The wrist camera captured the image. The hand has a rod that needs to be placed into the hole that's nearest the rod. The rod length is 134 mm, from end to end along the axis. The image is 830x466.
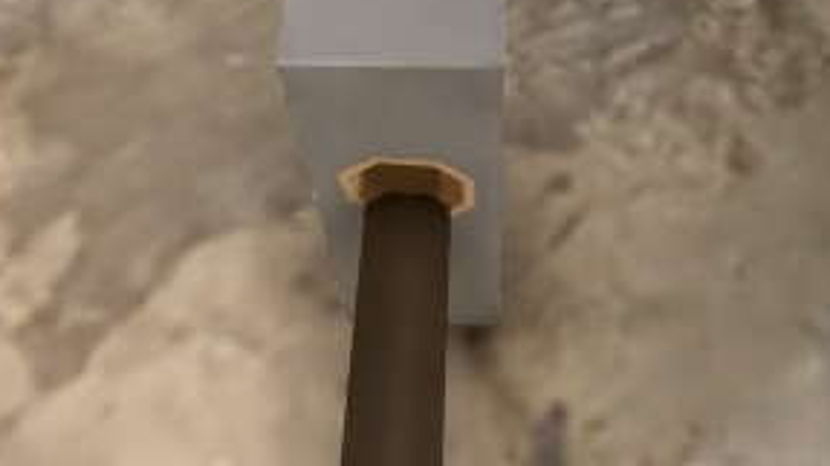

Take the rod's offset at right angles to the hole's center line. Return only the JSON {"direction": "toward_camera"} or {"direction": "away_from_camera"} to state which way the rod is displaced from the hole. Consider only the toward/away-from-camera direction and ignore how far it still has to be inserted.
{"direction": "away_from_camera"}

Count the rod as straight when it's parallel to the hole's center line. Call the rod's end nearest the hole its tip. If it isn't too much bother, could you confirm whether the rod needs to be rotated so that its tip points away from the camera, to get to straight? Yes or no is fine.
No
